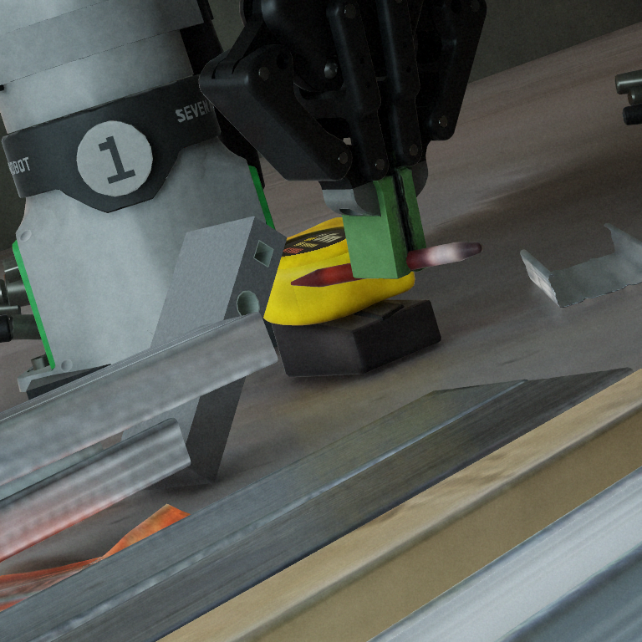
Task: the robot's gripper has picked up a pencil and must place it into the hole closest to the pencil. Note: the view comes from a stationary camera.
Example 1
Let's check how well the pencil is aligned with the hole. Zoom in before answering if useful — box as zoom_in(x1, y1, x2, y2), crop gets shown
zoom_in(210, 200, 380, 370)
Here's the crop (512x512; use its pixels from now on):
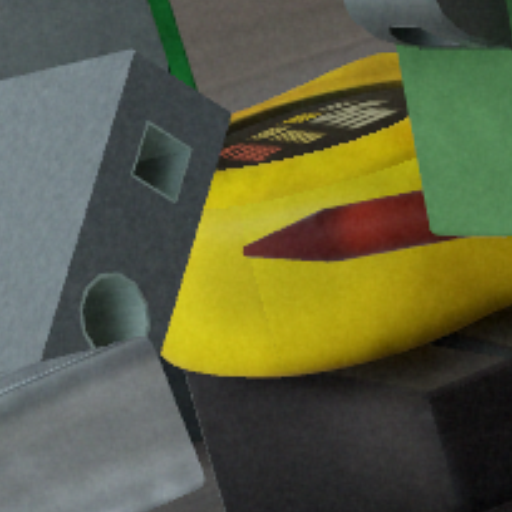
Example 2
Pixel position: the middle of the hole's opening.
[115, 317]
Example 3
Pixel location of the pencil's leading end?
[244, 251]
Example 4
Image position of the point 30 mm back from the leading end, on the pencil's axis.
[395, 222]
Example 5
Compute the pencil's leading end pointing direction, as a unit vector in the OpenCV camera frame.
[-0.65, 0.11, 0.75]
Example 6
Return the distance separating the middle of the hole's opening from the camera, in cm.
92.2 cm
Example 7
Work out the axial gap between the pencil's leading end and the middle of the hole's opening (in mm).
27.3 mm
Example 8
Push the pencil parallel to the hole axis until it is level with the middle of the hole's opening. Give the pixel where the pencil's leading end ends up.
[111, 278]
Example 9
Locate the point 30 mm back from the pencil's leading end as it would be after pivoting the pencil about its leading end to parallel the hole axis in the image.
[397, 220]
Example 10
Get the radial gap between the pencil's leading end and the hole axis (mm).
5.2 mm
